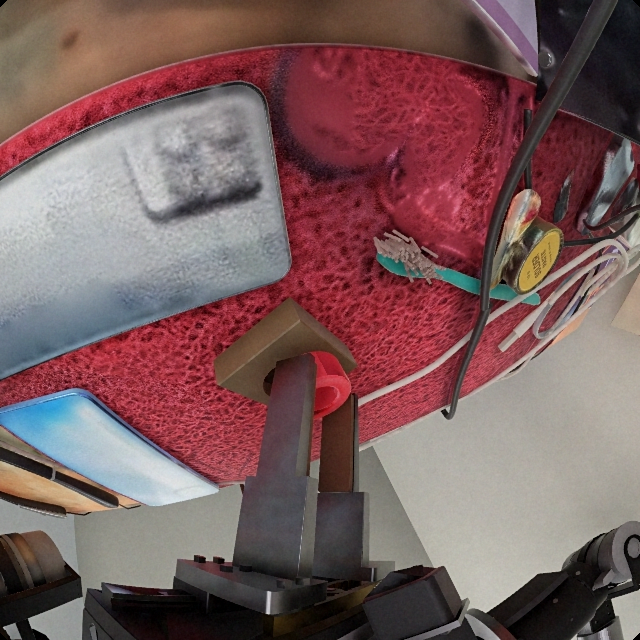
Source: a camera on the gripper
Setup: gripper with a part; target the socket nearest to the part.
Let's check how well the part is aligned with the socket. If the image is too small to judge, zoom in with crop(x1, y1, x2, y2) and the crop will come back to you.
crop(230, 300, 380, 450)
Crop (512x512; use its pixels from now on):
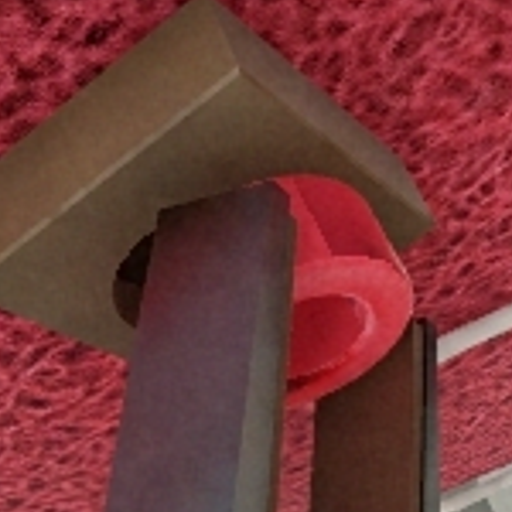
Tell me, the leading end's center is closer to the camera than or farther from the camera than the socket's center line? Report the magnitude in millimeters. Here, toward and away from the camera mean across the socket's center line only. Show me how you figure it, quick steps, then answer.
Leading end at (264, 255), socket at (223, 271)
Gap along the axis ≈ 1.5 mm
Pushed straight in, it lands at (260, 246)
Its miss has a component of 9.8 px closer to the camera
Scale that way ≈ 4.07 px/mm
Offset = 9.8 / 4.07 = 2.4 mm
So: 2.4 mm closer
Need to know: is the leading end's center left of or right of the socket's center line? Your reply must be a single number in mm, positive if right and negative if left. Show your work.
Leading end at (264, 255), socket at (223, 271)
Gap along the axis ≈ 1.5 mm
Pushed straight in, it lands at (260, 246)
Its miss has a component of 43.6 px right
Scale that way ≈ 7.31 px/mm
Offset = 43.6 / 7.31 = 6.0 mm
So: 6.0
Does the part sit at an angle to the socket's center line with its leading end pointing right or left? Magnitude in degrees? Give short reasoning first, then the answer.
Leading end at (264, 255)
10 mm back along its center line: (290, 310)
If it were straight, that would be at (288, 314)
The difference has a component of 2.3 px right
At about 7.72 px/mm, that's 2.3 / 7.72 = 0.3 mm
Its rear end leans asin(0.3 / 10) = 2° that way, so its leading end points left
So: 2° left
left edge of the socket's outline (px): (117, 312)
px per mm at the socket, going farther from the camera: 4.0
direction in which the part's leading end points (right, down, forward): [-0.36, -0.61, 0.71]
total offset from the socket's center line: 6.4 mm
